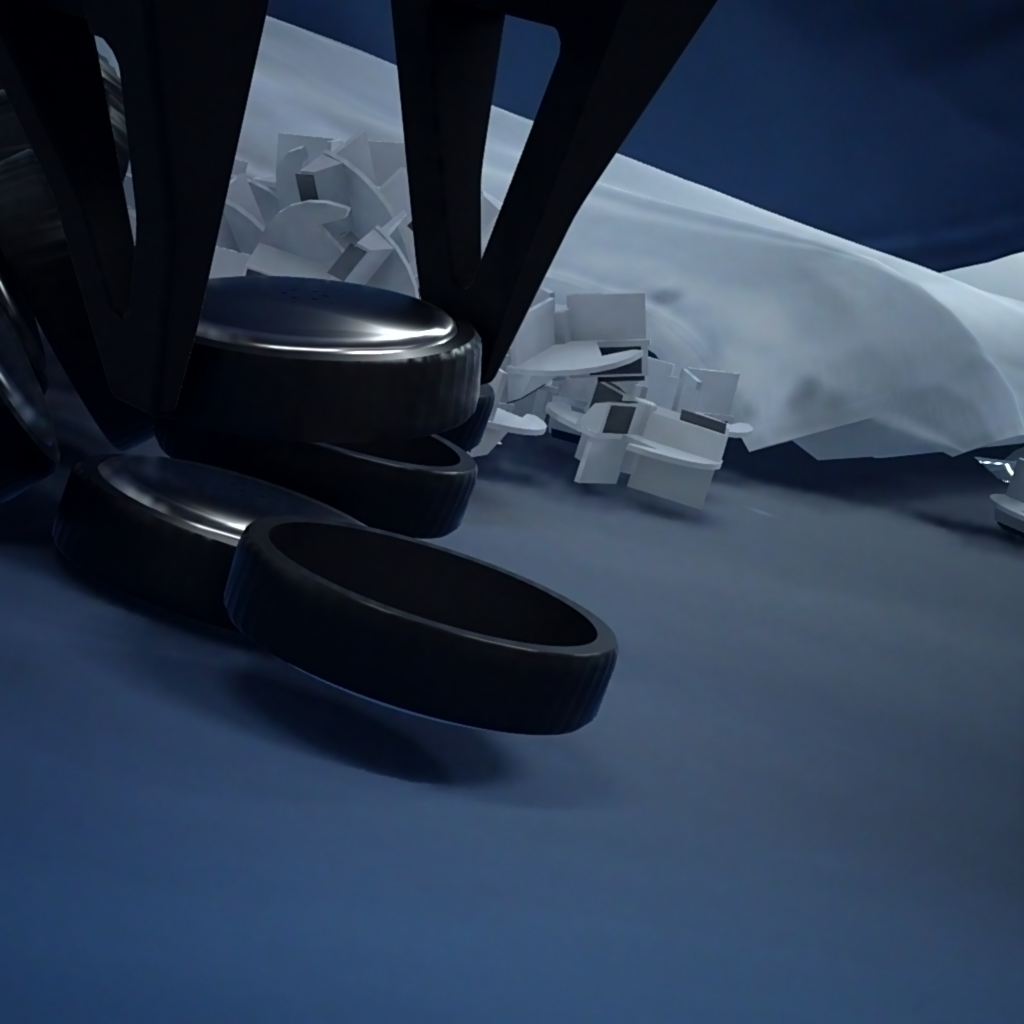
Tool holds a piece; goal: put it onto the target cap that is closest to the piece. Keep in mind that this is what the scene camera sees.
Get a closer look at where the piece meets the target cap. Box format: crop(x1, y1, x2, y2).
crop(70, 120, 670, 720)
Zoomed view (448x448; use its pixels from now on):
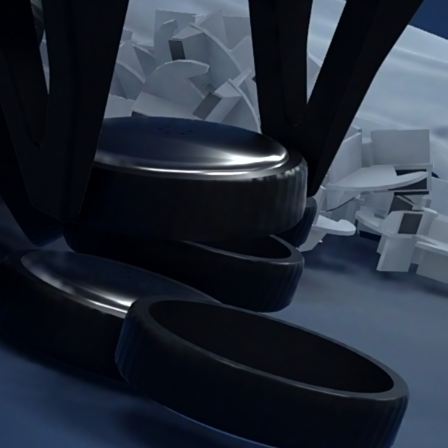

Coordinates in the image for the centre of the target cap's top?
(136, 276)

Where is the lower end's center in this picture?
(169, 205)

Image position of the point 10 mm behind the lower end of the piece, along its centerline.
(172, 159)

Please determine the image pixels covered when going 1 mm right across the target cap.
4.7

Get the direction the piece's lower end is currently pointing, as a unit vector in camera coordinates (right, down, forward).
[-0.09, 0.96, 0.28]

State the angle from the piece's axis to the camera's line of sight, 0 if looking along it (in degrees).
76

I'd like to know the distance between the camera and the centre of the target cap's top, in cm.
52.5 cm

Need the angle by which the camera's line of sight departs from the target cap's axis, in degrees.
79

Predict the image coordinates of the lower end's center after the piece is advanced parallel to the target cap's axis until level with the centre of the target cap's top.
(145, 281)

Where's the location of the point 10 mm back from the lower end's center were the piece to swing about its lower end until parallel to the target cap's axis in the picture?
(183, 160)

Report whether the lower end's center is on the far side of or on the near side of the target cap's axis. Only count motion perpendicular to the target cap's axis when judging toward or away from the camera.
Near side

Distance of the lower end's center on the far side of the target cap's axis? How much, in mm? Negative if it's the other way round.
-2

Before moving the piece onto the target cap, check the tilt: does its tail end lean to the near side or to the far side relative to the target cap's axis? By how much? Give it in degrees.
6° to the near side

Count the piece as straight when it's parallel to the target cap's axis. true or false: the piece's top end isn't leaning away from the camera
true

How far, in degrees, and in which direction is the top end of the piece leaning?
13° to the left

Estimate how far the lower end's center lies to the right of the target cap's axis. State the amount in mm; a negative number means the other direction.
2

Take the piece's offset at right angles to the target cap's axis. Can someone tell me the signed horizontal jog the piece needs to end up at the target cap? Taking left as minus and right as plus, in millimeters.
-2 mm
